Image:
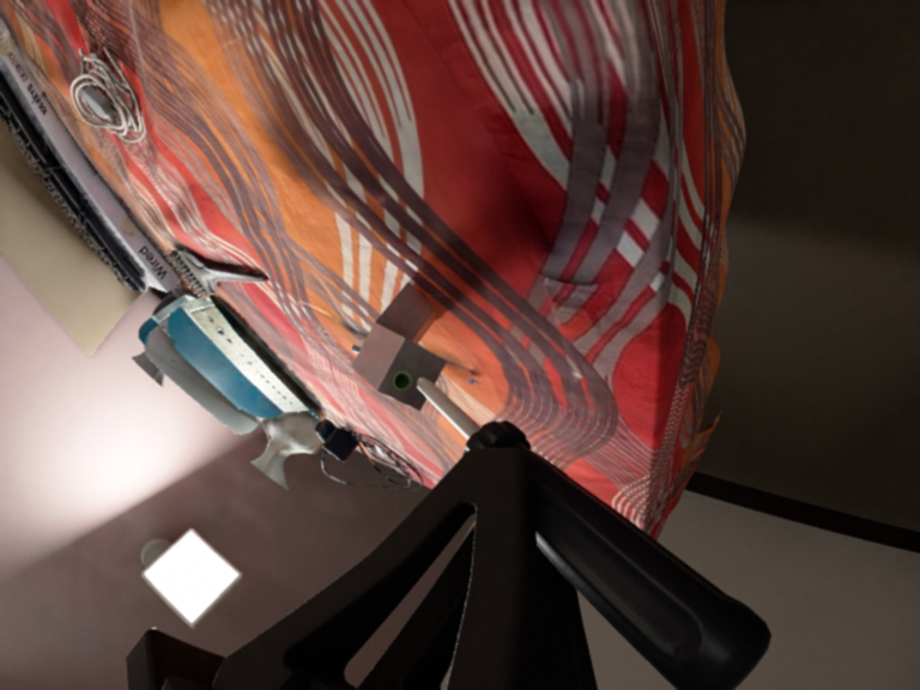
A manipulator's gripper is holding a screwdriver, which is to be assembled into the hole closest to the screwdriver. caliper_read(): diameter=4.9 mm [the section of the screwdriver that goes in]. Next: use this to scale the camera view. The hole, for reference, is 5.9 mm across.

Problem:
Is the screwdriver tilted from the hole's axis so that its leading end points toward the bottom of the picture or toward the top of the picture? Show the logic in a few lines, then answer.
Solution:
Leading end at (419, 379)
50 mm back along its center line: (499, 457)
If it were straight, that would be at (496, 432)
The difference has a component of 26.6 px toward the bottom of the picture
At about 3.71 px/mm, that's 26.6 / 3.71 = 7.2 mm
Its back end leans asin(7.2 / 50) = 8° that way, so its leading end points toward the top of the picture
=> Up

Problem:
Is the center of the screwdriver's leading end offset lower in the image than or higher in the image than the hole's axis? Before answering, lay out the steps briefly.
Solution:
Leading end at (419, 379), hole at (402, 381)
Gap along the axis ≈ 12.5 mm
Pushed straight in, it lands at (406, 370)
Its miss has a component of 9.8 px toward the top of the picture
Scale that way ≈ 2.67 px/mm
Offset = 9.8 / 2.67 = 3.7 mm
=> Higher

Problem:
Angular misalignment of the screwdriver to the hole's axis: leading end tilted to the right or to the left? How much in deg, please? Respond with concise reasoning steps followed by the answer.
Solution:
Leading end at (419, 379)
50 mm back along its center line: (499, 457)
If it were straight, that would be at (496, 432)
The difference has a component of 4.8 px to the right
At about 3.61 px/mm, that's 4.8 / 3.61 = 1.3 mm
Its back end leans asin(1.3 / 50) = 1° that way, so its leading end points to the left
=> Left, 1°

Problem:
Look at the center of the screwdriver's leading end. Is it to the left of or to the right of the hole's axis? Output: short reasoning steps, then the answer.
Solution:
Leading end at (419, 379), hole at (402, 381)
Gap along the axis ≈ 12.5 mm
Pushed straight in, it lands at (406, 370)
Its miss has a component of 4.5 px to the right
Scale that way ≈ 2.63 px/mm
Offset = 4.5 / 2.63 = 1.7 mm
=> Right
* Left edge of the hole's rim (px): (394, 382)
